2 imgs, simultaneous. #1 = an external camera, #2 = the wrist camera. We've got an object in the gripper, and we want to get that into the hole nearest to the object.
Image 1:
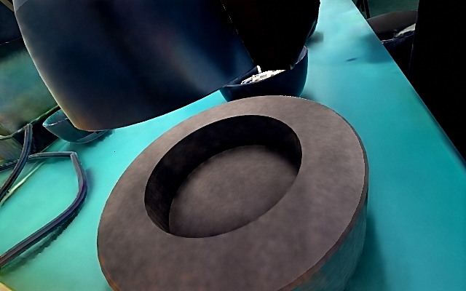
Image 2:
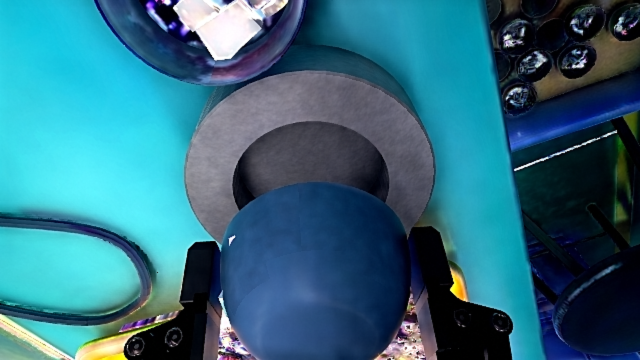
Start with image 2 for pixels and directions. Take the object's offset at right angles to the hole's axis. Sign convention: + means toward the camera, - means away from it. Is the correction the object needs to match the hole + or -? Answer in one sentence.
The correction is -.
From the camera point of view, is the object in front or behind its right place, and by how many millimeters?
In front, 1.2 mm
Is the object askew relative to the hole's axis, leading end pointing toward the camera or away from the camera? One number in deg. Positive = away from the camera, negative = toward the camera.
1
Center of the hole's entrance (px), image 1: [218, 161]
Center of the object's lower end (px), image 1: [176, 70]
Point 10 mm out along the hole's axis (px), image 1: [208, 141]
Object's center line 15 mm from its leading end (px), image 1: [150, 15]
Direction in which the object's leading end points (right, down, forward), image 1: [0.31, 0.76, 0.57]
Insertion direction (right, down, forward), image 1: [0.32, 0.75, 0.58]
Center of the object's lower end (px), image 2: [315, 256]
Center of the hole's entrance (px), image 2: [311, 190]
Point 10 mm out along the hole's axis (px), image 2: [312, 206]
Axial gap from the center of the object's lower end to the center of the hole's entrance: 37.5 mm
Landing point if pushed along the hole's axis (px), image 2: [311, 188]
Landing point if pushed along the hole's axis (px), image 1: [220, 158]
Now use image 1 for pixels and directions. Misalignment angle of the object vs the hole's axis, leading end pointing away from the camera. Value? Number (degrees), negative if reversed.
-1
